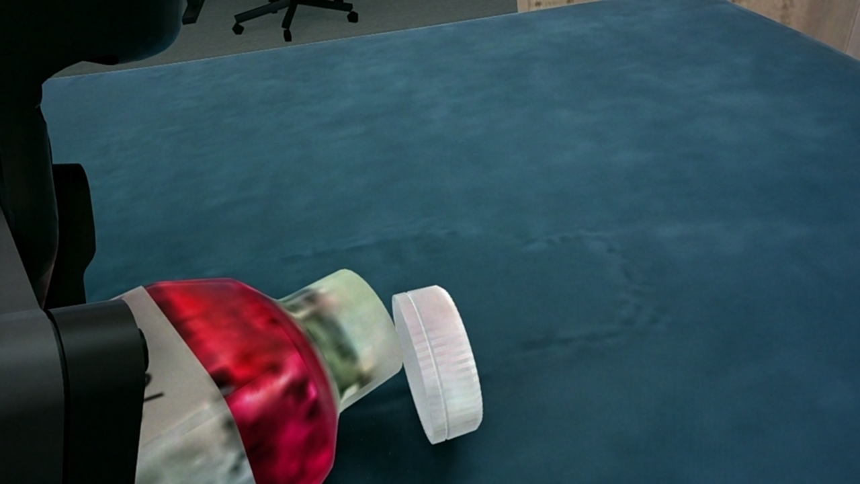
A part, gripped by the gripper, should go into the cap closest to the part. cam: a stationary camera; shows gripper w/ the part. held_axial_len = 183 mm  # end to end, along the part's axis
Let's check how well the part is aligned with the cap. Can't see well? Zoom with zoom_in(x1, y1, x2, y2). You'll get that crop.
zoom_in(60, 34, 510, 484)
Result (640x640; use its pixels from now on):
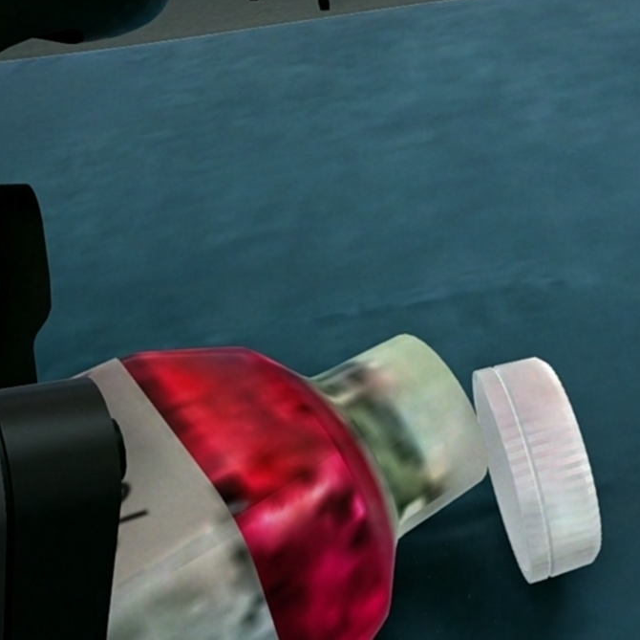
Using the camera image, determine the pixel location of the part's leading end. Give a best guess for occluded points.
(437, 408)
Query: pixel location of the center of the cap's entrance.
(501, 475)
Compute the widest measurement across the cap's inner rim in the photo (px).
195
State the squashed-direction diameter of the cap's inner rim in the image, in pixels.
19
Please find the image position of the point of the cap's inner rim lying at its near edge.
(512, 477)
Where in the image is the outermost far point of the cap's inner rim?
(492, 473)
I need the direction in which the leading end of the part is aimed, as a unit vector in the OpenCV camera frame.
[0.77, -0.42, 0.49]
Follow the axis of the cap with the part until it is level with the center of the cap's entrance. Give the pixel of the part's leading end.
(474, 398)
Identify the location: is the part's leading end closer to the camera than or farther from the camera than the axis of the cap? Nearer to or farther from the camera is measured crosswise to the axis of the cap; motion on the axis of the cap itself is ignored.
farther
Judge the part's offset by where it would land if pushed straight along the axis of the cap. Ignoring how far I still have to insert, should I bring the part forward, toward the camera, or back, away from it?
I should bring it forward.
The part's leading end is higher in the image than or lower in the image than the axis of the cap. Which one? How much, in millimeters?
15.3 mm higher
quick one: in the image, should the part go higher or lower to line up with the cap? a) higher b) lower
b
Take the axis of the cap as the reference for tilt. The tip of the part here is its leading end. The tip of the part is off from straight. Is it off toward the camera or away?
away
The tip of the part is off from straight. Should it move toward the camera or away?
toward
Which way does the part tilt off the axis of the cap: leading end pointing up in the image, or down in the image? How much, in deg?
15.5° up
